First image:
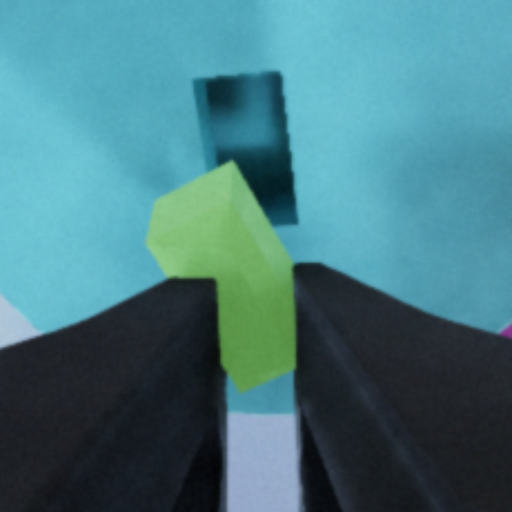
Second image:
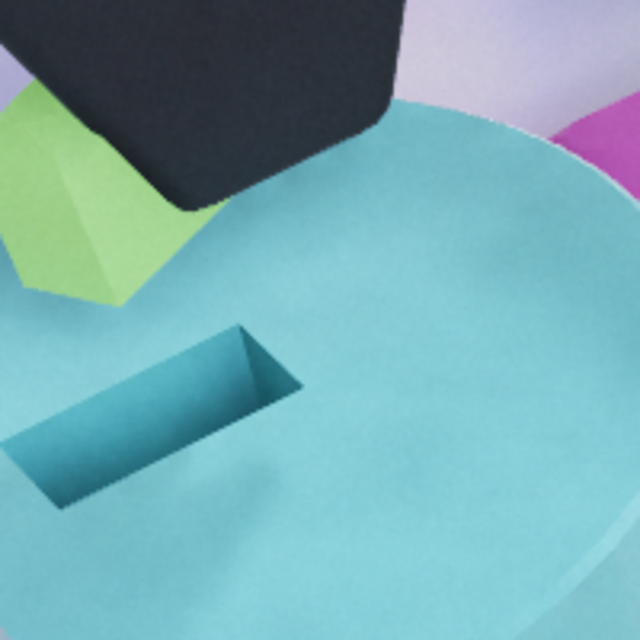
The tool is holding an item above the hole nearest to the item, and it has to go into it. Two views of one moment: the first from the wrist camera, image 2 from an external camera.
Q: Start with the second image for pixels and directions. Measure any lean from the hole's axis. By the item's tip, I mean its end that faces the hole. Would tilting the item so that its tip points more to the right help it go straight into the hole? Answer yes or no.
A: no
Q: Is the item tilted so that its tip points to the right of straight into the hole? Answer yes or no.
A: yes
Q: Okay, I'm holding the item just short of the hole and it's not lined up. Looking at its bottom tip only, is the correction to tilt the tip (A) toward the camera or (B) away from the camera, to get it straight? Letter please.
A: B
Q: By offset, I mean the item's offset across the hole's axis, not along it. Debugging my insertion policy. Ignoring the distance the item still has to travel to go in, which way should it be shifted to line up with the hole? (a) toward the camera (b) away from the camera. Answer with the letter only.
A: a
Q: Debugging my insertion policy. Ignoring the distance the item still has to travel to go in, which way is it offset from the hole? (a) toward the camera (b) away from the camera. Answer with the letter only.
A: b
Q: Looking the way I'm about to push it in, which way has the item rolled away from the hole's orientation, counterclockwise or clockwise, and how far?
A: Counterclockwise, 22°.
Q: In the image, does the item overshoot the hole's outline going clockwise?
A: No.
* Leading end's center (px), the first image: [237, 253]
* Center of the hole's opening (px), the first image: [246, 153]
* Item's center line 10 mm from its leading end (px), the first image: [235, 302]
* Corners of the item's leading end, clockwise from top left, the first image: [154, 200], [232, 159], [317, 305], [241, 340]
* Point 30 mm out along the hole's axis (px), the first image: [212, 321]
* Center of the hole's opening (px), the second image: [150, 415]
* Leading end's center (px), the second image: [157, 213]
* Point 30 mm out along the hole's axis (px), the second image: [35, 5]
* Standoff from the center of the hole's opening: 13.2 mm
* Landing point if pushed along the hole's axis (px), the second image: [205, 389]
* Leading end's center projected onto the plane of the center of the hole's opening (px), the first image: [249, 187]
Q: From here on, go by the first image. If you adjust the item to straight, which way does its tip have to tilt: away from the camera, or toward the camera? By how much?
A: Toward the camera, 7 degrees
